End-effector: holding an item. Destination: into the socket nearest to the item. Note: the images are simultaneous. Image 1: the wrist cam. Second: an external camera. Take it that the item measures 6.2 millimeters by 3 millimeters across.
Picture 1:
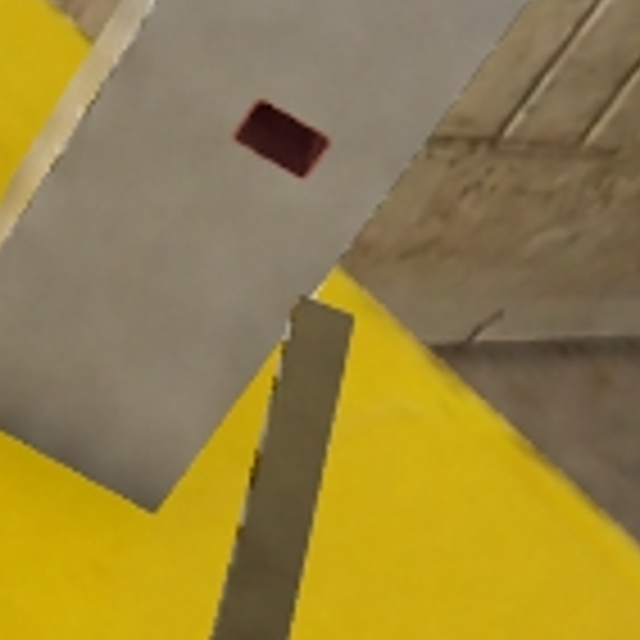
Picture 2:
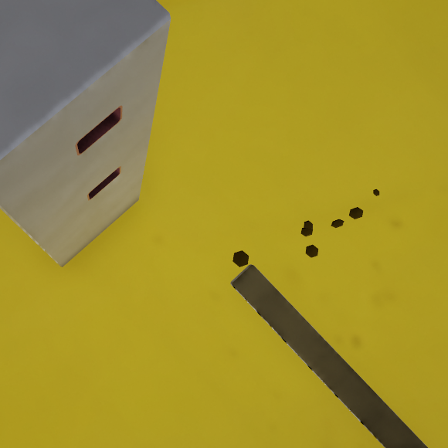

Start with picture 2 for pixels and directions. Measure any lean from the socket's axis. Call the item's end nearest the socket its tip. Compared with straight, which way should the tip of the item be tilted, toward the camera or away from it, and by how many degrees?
Away from the camera, 5°
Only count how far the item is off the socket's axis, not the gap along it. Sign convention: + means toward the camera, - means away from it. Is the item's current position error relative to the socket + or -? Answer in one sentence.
The error is +.
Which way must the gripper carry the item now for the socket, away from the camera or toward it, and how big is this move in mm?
Away from the camera, 2.0 mm.
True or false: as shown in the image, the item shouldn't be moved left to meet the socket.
False
